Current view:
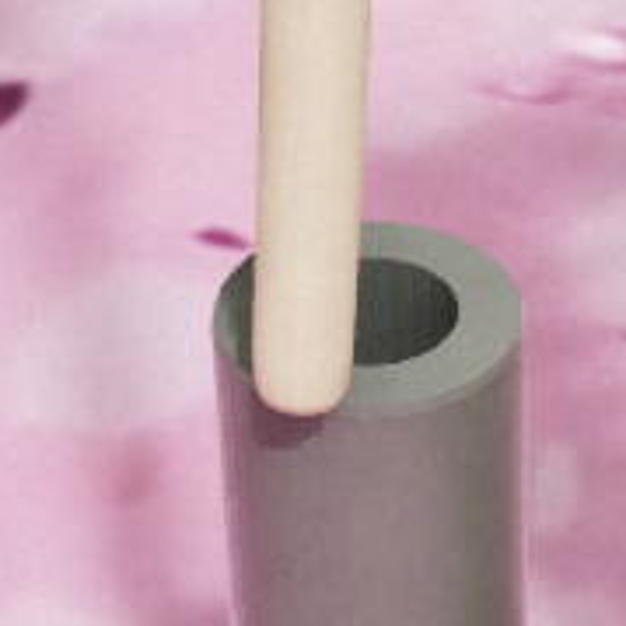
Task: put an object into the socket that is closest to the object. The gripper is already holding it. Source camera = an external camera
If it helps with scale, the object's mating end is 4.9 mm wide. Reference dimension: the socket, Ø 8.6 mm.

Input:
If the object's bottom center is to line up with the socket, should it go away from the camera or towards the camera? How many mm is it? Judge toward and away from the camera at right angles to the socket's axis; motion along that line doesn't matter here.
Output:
away, 7.2 mm
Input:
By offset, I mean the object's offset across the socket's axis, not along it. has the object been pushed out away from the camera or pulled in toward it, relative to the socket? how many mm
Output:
pulled in toward the camera, 7.2 mm
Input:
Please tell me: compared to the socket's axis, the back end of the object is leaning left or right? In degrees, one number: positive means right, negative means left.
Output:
4
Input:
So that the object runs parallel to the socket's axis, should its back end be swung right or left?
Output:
left
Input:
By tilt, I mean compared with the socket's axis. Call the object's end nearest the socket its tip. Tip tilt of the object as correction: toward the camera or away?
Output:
As correction, the tip should be tilted 6° away from the camera.
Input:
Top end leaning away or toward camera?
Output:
away
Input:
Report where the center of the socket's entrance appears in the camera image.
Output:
(368, 311)
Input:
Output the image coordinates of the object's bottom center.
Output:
(301, 398)
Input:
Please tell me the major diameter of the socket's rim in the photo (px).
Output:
182 px
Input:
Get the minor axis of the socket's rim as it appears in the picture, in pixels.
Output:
109 px
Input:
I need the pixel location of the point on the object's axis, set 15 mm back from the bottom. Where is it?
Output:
(311, 118)
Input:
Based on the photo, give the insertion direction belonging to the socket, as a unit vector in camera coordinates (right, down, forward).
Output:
[-0.09, 0.77, 0.64]
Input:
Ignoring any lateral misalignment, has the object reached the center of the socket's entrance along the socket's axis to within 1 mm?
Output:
yes
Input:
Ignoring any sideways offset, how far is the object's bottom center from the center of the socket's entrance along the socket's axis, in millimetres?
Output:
0.5 mm
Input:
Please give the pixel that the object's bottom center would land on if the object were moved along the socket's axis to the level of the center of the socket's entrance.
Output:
(301, 406)
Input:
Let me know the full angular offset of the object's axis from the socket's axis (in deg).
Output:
7°
